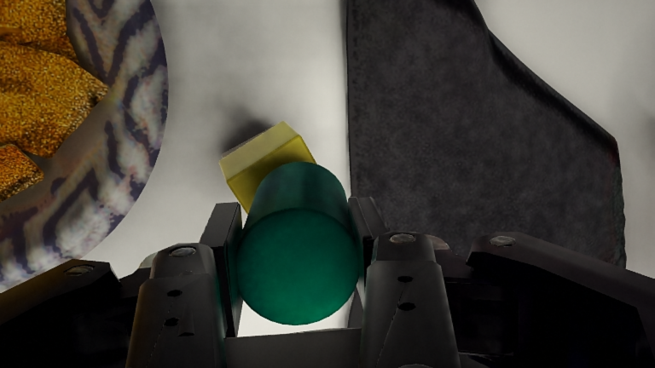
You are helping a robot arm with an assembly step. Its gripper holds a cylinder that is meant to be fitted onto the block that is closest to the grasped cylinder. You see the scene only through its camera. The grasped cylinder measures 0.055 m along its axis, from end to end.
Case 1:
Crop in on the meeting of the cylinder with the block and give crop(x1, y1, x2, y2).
crop(180, 78, 470, 368)
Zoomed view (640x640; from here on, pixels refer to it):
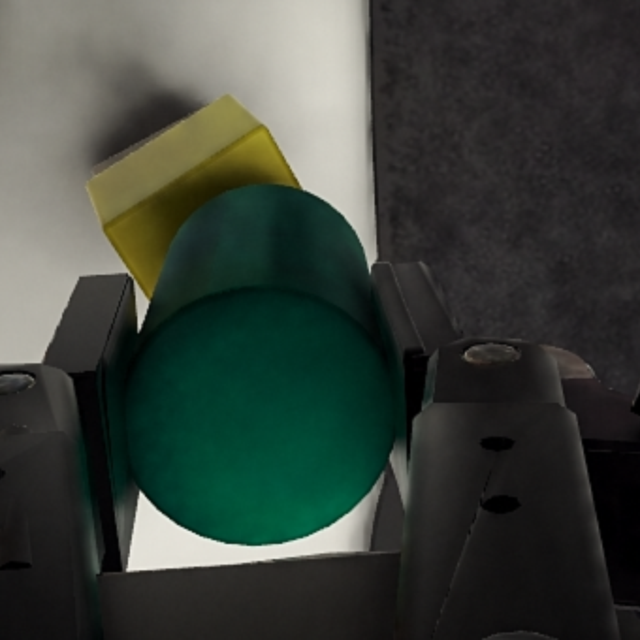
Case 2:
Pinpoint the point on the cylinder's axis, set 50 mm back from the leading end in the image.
[265, 411]
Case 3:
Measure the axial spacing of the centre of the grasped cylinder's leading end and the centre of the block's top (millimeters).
11.7 mm
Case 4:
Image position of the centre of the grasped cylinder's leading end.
[265, 282]
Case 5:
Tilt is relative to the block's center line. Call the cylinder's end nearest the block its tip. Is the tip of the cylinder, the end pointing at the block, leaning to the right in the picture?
Yes
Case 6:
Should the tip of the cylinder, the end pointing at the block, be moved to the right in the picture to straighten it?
No
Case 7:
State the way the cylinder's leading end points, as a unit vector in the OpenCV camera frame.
[-0.04, -0.25, 0.97]
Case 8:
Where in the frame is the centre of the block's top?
[230, 251]
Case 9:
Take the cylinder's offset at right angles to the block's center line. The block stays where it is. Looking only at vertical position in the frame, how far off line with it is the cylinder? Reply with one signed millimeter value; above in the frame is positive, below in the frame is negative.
-1.7 mm
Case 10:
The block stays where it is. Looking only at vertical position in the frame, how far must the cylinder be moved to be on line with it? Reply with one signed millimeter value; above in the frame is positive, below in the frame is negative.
+1.7 mm
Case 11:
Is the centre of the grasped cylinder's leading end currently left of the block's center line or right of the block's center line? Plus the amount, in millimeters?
right, 2.6 mm
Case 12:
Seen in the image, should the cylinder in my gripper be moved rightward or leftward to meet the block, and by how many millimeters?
Leftward, 2.6 mm
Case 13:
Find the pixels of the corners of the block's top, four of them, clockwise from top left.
[99, 224], [266, 123], [352, 277], [195, 376]
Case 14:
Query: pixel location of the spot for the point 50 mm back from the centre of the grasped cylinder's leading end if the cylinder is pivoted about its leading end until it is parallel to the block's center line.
[375, 409]
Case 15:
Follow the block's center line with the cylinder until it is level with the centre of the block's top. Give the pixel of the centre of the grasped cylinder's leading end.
[247, 260]
